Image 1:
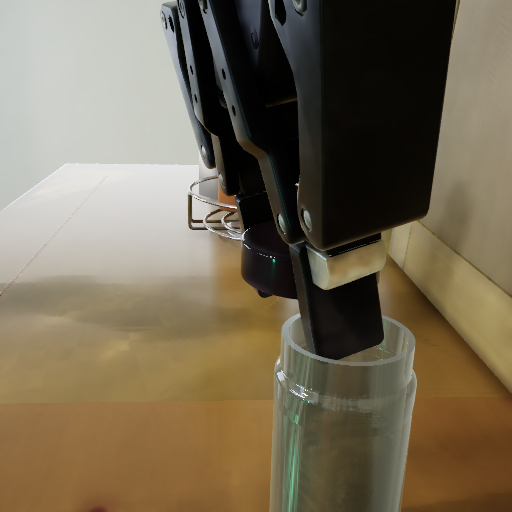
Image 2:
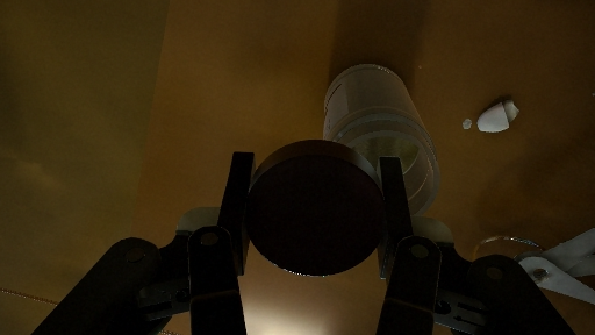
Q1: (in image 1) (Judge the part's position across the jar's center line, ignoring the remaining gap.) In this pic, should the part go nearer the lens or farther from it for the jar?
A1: Nearer
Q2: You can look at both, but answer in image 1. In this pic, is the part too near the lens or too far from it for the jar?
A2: Too far
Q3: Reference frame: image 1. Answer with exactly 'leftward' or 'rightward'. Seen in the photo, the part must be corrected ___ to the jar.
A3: rightward
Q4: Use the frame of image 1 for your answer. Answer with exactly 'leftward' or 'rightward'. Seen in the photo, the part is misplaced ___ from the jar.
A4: leftward
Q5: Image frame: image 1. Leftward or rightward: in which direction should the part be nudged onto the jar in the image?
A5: Rightward
